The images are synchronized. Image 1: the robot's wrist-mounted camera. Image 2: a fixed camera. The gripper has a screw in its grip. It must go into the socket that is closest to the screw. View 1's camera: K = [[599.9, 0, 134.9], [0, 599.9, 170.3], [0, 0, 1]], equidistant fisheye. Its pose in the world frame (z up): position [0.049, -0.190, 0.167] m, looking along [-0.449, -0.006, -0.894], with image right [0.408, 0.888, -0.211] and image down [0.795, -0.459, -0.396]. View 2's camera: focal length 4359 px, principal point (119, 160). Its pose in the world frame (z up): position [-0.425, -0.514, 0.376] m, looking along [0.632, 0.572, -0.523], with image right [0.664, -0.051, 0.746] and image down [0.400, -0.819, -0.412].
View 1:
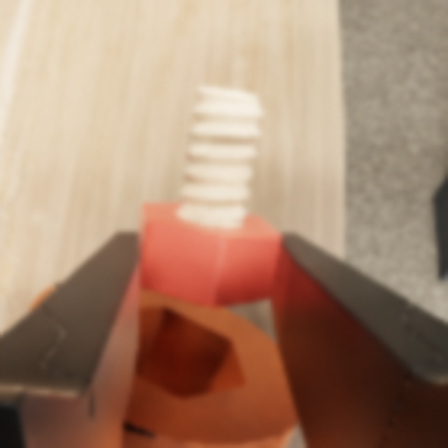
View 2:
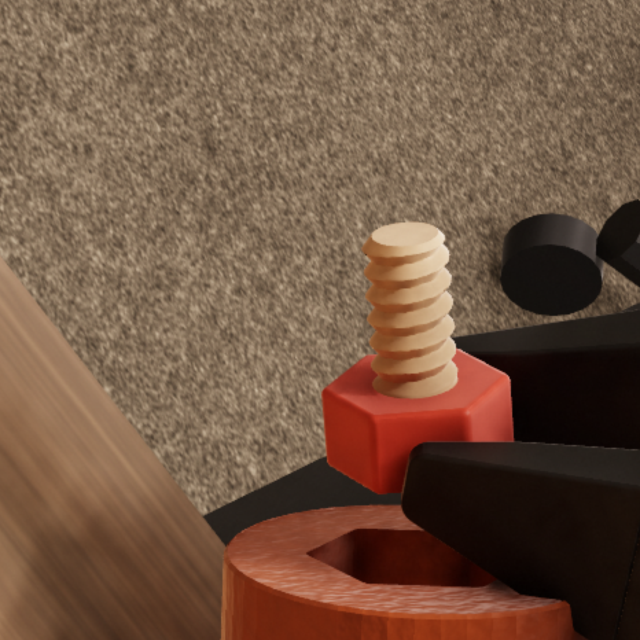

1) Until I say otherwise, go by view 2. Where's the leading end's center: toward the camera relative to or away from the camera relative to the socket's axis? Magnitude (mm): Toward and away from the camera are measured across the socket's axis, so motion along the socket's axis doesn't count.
away, 0.2 mm
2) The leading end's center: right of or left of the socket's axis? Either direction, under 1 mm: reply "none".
none
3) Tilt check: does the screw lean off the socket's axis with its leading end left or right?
right
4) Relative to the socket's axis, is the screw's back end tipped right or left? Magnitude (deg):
left, 6.0 degrees
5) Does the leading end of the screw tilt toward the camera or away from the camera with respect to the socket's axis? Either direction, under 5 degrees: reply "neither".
away
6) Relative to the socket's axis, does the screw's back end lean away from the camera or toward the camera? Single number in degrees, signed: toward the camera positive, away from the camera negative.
+9.0
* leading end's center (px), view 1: (198, 281)
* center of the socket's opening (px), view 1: (171, 347)
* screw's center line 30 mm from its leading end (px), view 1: (226, 119)
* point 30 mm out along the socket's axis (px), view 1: (225, 206)
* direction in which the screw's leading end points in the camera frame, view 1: [-0.14, 0.98, 0.16]
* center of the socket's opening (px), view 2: (418, 557)
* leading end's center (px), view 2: (420, 458)
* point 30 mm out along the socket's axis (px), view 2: (426, 357)
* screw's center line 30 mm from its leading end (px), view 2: (406, 266)
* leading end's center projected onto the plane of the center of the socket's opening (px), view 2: (416, 556)
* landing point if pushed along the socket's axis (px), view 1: (172, 346)
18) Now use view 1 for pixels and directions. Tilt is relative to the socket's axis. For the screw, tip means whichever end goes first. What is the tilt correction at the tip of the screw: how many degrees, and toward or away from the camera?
3.8° away from the camera
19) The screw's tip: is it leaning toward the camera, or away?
toward
